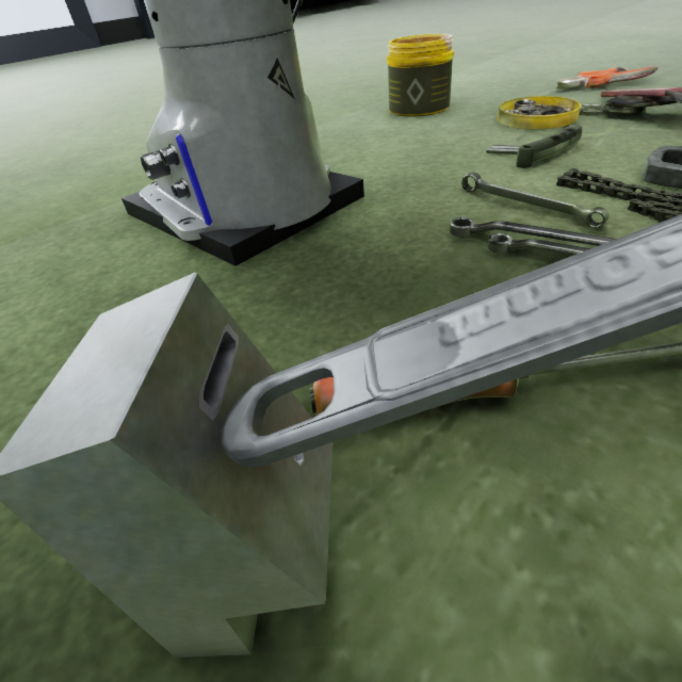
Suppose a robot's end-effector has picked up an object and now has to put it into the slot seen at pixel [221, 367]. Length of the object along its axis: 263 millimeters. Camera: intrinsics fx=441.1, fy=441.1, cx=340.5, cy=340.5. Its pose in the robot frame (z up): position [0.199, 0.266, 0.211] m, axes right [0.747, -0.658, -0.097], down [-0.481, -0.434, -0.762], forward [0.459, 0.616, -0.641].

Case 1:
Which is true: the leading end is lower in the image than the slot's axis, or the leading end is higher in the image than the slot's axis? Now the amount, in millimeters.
lower, 15.8 mm
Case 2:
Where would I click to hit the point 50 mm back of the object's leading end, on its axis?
[419, 361]
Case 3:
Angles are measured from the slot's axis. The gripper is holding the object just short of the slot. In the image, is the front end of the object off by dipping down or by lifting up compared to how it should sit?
down
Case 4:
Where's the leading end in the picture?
[226, 432]
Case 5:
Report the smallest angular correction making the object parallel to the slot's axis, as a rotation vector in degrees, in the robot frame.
[2, 2, -1]
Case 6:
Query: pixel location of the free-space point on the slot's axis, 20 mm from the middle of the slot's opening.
[287, 343]
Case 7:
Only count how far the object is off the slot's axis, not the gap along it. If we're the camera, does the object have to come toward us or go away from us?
away from us
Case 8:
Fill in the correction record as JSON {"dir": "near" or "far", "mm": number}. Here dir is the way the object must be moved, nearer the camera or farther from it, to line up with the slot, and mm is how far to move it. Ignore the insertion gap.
{"dir": "far", "mm": 7.4}
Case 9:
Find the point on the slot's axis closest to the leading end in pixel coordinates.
[223, 367]
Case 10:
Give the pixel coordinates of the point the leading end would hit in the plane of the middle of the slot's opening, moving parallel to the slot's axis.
[224, 433]
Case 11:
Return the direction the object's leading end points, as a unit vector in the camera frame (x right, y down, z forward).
[-0.88, 0.36, 0.31]
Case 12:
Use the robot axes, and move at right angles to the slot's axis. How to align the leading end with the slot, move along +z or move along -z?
+z
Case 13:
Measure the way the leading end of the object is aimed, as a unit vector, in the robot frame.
[-0.69, 0.62, -0.39]
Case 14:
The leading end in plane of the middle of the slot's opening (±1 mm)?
yes
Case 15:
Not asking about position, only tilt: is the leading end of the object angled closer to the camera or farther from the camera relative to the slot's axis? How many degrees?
farther, 1°
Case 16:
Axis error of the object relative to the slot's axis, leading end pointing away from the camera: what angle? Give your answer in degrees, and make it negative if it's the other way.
1
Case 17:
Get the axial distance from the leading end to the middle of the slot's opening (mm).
0.7 mm
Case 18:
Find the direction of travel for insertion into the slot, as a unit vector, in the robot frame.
[-0.69, 0.64, -0.34]
